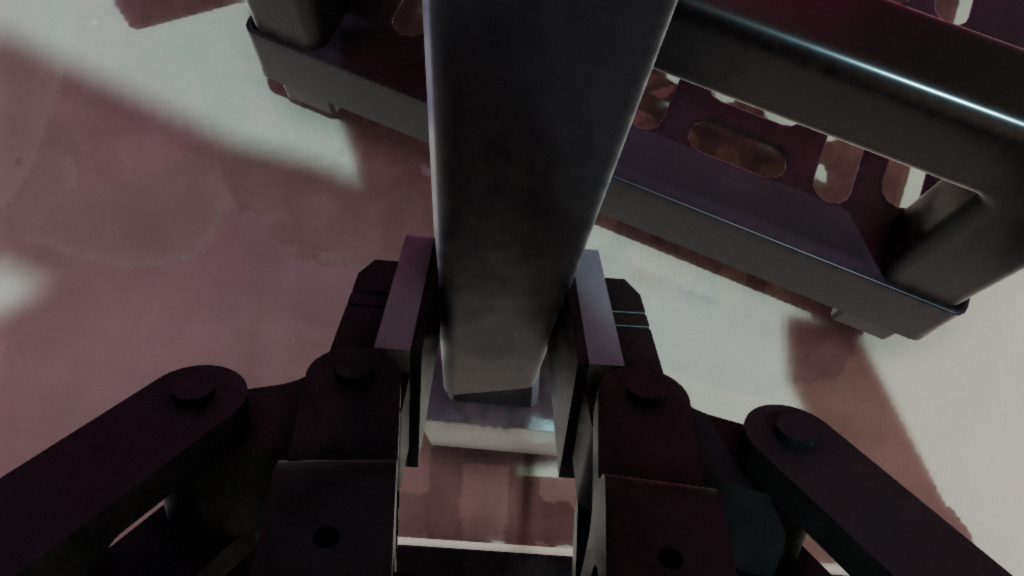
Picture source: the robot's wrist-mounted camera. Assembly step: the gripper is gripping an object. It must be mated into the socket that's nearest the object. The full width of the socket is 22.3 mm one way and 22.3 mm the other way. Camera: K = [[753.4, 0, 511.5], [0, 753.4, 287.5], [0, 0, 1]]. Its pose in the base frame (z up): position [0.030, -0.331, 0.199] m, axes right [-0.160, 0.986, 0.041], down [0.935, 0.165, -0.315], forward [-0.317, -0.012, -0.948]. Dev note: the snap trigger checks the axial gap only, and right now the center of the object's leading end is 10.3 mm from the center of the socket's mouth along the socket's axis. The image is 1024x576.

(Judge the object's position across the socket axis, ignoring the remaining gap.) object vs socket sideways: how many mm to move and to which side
3 mm, right

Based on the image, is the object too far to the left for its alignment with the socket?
Yes

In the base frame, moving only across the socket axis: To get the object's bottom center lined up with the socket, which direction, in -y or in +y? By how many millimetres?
+y, 3 mm

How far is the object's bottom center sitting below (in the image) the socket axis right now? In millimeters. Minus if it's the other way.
0

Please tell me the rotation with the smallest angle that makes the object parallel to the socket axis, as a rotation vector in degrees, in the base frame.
[1, 4, 0]

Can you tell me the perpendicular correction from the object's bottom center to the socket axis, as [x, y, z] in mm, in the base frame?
[0.0, 2.5, 0.0]

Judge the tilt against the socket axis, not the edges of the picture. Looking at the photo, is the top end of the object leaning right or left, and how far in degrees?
Right, 1.8°

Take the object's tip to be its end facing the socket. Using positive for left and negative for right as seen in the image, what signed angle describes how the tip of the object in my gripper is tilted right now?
1.8°

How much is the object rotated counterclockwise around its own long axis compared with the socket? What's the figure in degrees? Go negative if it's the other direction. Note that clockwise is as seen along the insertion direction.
10.8

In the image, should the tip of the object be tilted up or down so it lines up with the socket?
up

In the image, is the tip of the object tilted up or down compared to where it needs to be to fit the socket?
down

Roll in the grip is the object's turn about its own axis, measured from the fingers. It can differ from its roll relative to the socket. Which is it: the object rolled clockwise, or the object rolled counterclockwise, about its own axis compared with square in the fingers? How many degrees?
Counterclockwise, 9.3 deg
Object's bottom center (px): (486, 348)
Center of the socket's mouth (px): (495, 359)
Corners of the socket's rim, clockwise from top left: (455, 312), (543, 320), (537, 408), (446, 400)
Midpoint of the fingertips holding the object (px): (497, 306)
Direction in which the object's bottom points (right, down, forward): [-0.07, 0.38, 0.92]
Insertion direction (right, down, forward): [-0.04, 0.31, 0.95]
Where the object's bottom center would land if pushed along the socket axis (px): (485, 357)
